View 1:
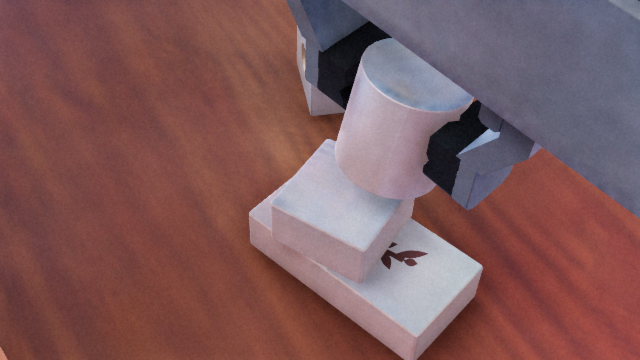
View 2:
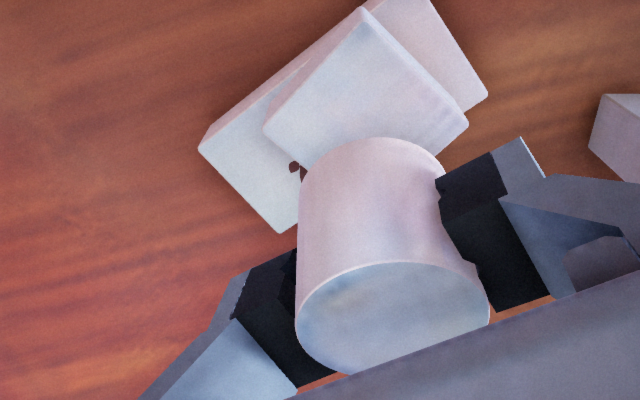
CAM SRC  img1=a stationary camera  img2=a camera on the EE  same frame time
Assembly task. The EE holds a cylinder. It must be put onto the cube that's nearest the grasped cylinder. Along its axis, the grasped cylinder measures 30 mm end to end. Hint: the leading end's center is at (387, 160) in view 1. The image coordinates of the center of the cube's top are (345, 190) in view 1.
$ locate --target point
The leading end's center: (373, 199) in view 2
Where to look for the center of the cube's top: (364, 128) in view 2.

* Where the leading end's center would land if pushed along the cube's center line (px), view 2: (370, 180)

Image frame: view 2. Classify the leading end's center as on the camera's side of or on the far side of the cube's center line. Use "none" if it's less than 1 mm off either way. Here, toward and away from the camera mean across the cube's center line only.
Far side

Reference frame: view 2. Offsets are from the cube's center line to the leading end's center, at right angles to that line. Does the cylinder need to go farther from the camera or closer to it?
Closer to the camera, by 12 mm.

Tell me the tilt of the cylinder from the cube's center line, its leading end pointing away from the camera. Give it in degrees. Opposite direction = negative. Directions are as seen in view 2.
-11

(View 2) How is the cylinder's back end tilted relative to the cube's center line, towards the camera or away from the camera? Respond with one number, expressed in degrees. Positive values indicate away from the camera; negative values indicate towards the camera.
11
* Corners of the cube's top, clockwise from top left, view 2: (364, 15), (473, 125), (364, 219), (257, 131)
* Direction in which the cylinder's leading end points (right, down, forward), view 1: [-0.21, 0.70, 0.68]
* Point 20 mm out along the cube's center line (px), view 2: (370, 173)
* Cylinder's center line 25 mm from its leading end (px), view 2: (388, 302)
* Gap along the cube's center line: 0.008 m
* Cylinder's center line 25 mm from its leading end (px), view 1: (413, 87)
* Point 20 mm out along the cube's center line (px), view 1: (349, 138)
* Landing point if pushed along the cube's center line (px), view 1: (384, 180)
